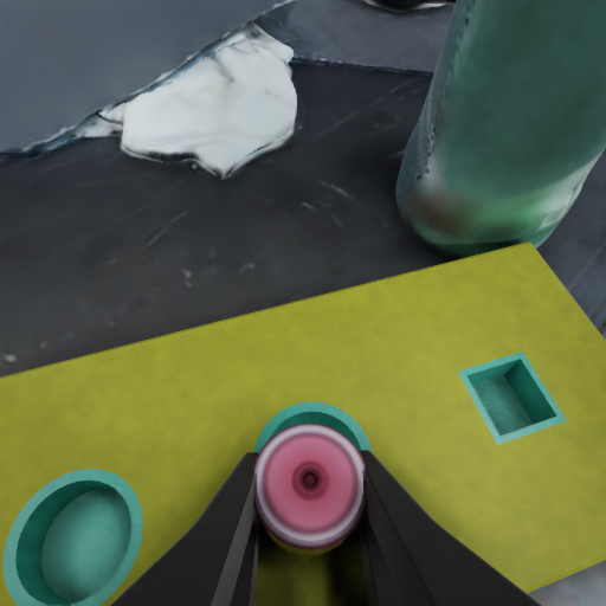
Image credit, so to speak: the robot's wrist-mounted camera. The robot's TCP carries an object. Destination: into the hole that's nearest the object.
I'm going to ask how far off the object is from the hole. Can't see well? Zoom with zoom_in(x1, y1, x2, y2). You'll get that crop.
zoom_in(100, 316, 390, 606)
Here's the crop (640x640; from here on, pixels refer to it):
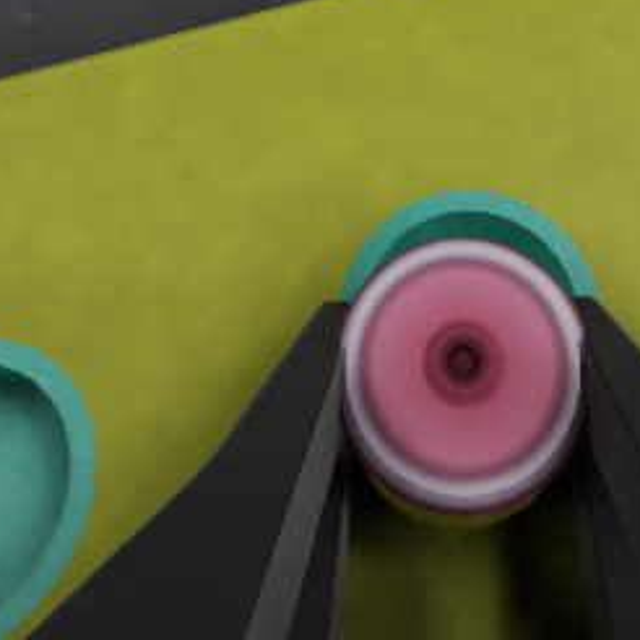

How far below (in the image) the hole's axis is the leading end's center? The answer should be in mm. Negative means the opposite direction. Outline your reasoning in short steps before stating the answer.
Leading end at (459, 398), hole at (470, 318)
Gap along the axis ≈ 2.4 mm
Pushed straight in, it lands at (458, 402)
Its miss has a component of 83.7 px toward the bottom of the picture
Scale that way ≈ 9.0 px/mm
Offset = 83.7 / 9.0 = 9.3 mm
Answer: 9.3

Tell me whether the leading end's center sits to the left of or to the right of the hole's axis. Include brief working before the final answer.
Leading end at (459, 398), hole at (470, 318)
Gap along the axis ≈ 2.4 mm
Pushed straight in, it lands at (458, 402)
Its miss has a component of 12.7 px to the left
Scale that way ≈ 8.43 px/mm
Offset = 12.7 / 8.43 = 1.5 mm
Answer: left

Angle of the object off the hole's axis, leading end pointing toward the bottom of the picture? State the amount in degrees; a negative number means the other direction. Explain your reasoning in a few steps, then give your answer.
Leading end at (459, 398)
20 mm back along its center line: (463, 362)
If it were straight, that would be at (466, 367)
The difference has a component of 4.7 px toward the top of the picture
At about 11.12 px/mm, that's 4.7 / 11.12 = 0.4 mm
Its tail end leans asin(0.4 / 20) = 1° that way, so its leading end points toward the bottom of the picture
Answer: 1

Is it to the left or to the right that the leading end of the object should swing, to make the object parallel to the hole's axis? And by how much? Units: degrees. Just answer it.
1 degree left

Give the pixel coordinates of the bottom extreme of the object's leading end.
(460, 529)

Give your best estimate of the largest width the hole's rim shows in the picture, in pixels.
230

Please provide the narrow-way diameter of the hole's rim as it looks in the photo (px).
218

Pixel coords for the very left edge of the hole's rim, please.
(360, 317)

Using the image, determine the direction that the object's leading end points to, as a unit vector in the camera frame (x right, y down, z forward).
[-0.01, 0.55, 0.84]
